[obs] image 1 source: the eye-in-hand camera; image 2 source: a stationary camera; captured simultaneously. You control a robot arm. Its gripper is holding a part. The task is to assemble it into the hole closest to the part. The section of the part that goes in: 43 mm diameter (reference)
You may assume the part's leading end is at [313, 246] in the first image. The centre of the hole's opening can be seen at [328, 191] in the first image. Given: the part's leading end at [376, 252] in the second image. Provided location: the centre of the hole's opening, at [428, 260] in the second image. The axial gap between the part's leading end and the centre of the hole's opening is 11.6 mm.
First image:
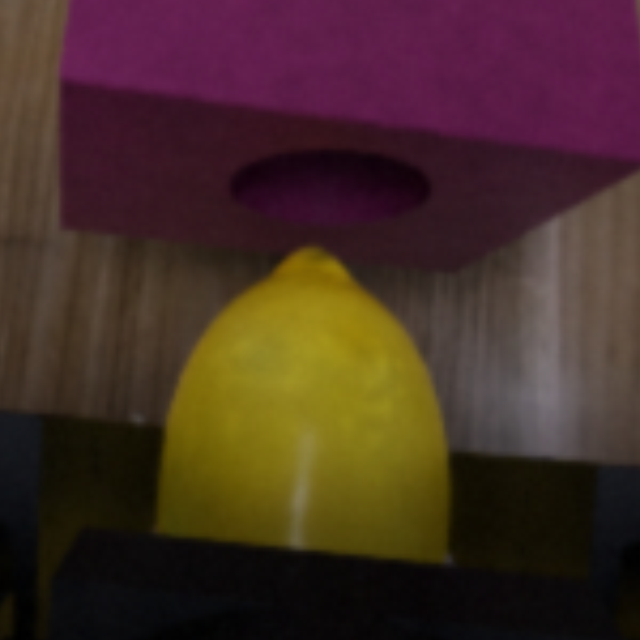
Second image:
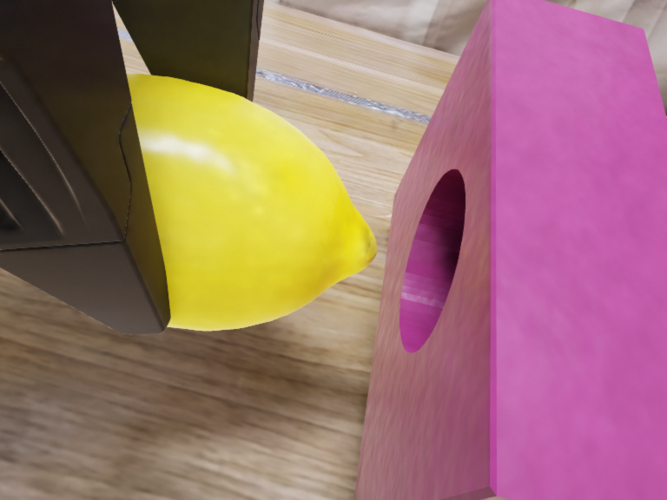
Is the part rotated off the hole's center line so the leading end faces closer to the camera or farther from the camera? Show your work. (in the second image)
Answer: If it were straight, the part would be seen about 81° from end-on
It's seen about 83° from end-on
Its tail end leans 83 - 81 = 2° farther from the camera, so its leading end points closer to the camera
Answer: Closer
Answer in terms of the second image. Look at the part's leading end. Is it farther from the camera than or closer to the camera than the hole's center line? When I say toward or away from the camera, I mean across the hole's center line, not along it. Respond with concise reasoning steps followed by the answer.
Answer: The second image: leading end at [376, 252], hole at [428, 260]
The first image: leading end at [313, 246], hole at [328, 191]
Let g be the gap along the axis, d the offset away from the second image's camera, and s the offset downward in the second image
s ≈ 1.1 mm
In the second image it looks 12.5 mm out along the axis: 0.97 g + 0.25 d = 12.5
In the first image it looks -3.1 mm across the axis (right is positive): -0.77 d + 0.63 s = -3.1
Solving: g = 11.6 mm, d = 4.9 mm
Answer: Farther
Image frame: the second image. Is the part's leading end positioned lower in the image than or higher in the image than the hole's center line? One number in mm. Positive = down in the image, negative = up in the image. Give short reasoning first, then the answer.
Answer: Leading end at [376, 252], hole at [428, 260]
Gap along the axis ≈ 11.6 mm
Pushed straight in, it lands at [422, 263]
Its miss has a component of 4.7 px down in the image
Scale that way ≈ 4.13 px/mm
Offset = 4.7 / 4.13 = 1.1 mm
Answer: 1.1
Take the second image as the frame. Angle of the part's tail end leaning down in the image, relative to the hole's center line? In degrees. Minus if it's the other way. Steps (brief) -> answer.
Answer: Leading end at [376, 252]
50 mm back along its center line: [176, 204]
If it were straight, that would be at [175, 203]
The difference has a component of 1.4 px down in the image
At about 4.16 px/mm, that's 1.4 / 4.16 = 0.3 mm
Its tail end leans asin(0.3 / 50) = 0° that way
Answer: 0
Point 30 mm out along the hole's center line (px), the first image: [325, 324]
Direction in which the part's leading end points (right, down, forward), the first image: [0.08, -0.95, 0.31]
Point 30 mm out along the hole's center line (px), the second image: [305, 230]
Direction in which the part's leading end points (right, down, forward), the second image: [0.97, 0.23, 0.03]
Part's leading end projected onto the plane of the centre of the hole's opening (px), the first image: [314, 197]
